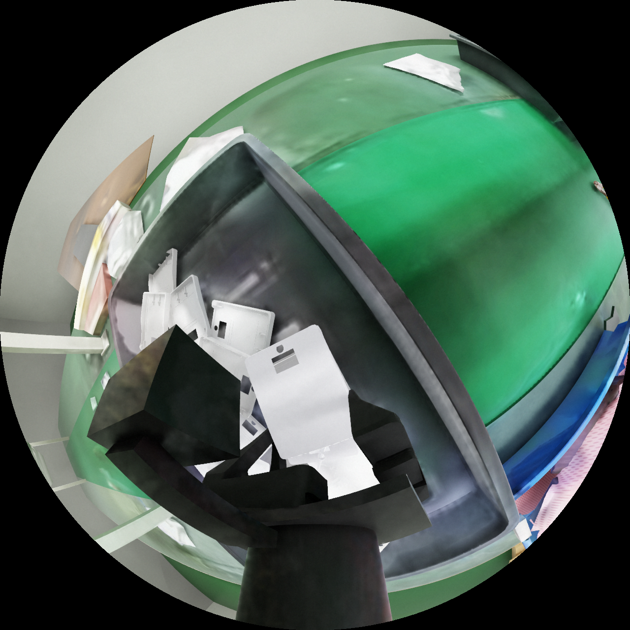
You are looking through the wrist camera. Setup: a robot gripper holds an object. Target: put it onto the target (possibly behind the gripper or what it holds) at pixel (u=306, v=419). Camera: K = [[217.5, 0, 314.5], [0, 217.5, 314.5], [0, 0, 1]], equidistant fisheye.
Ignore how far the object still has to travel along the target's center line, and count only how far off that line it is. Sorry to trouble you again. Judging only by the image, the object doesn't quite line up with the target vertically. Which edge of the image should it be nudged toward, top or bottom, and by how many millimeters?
Bottom, 27.4 mm

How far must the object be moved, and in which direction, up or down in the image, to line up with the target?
27.4 mm down

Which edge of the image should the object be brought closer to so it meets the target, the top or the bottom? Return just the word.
bottom

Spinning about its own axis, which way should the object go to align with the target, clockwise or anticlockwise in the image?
It should go clockwise.

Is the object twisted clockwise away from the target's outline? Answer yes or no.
No

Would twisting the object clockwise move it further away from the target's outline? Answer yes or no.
No

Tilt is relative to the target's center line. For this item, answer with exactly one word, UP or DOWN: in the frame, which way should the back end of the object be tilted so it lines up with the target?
DOWN

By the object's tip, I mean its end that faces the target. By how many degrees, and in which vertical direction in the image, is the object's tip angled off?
12° down

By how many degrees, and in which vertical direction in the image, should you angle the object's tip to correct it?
12° up
